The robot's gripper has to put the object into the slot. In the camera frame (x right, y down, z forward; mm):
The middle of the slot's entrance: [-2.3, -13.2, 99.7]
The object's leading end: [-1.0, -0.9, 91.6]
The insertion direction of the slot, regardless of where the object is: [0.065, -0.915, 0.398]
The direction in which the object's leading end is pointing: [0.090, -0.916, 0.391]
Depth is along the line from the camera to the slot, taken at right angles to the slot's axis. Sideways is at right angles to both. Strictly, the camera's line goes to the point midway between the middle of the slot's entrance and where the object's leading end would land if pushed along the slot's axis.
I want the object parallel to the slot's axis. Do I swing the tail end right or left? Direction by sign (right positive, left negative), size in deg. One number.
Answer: 1
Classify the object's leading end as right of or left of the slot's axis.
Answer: Right
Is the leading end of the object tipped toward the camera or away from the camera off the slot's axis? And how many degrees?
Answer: 0°
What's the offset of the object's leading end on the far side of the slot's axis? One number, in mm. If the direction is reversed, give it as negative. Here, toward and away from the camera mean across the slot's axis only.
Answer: -2.6
